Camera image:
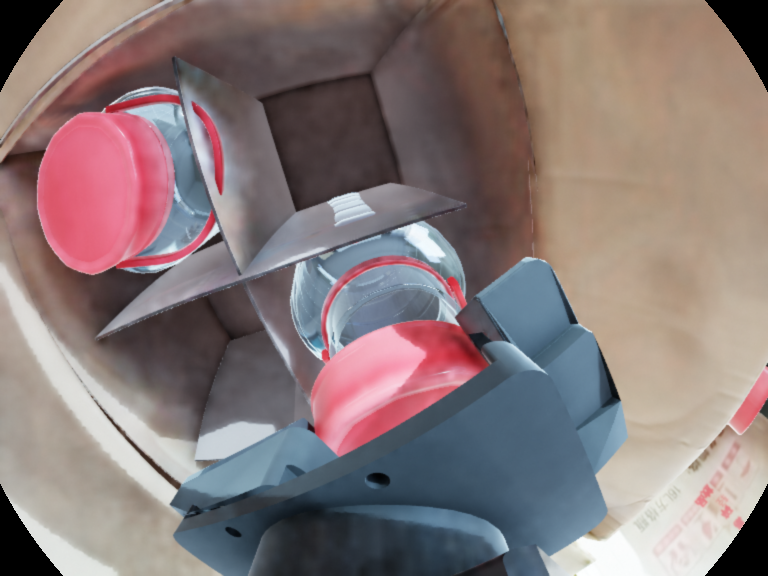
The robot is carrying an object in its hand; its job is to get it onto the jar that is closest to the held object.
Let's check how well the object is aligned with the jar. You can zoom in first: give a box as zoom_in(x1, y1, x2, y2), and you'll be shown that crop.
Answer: zoom_in(210, 210, 530, 530)
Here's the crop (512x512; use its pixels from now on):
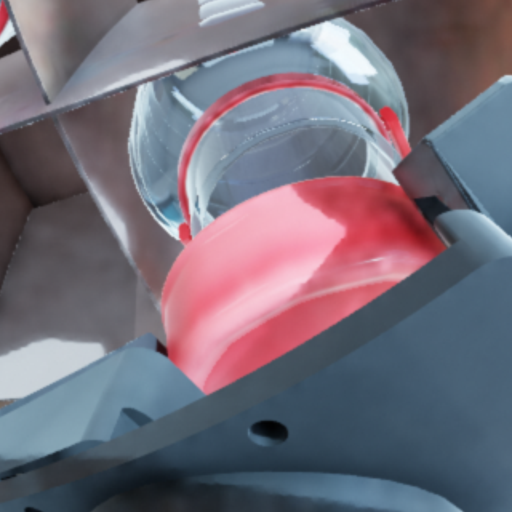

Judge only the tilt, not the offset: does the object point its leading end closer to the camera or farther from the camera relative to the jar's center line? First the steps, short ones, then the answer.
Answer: Leading end at x=311, y=298
10 mm back along its center line: x=319, y=318
If it were straight, that would be at x=319, y=317
The difference has a component of 1.2 px farther from the camera
At about 1.77 px/mm, that's 1.2 / 1.77 = 0.7 mm
Its back end leans asin(0.7 / 10) = 4° that way, so its leading end points closer to the camera
So: Closer

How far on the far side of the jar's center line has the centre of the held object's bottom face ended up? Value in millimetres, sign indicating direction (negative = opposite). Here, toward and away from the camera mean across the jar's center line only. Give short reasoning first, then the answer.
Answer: Leading end at x=311, y=298, jar at x=307, y=224
Gap along the axis ≈ 38.5 mm
Pushed straight on, it lands at x=289, y=237
Its miss has a component of 4.9 px farther from the camera
Scale that way ≈ 1.78 px/mm
Offset = 4.9 / 1.78 = 2.8 mm
So: 2.8
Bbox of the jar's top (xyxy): [192, 120, 411, 305]
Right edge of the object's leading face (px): x=445, y=241
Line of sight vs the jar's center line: 39°
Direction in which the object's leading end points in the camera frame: [-0.22, -0.46, 0.86]
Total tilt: 4°
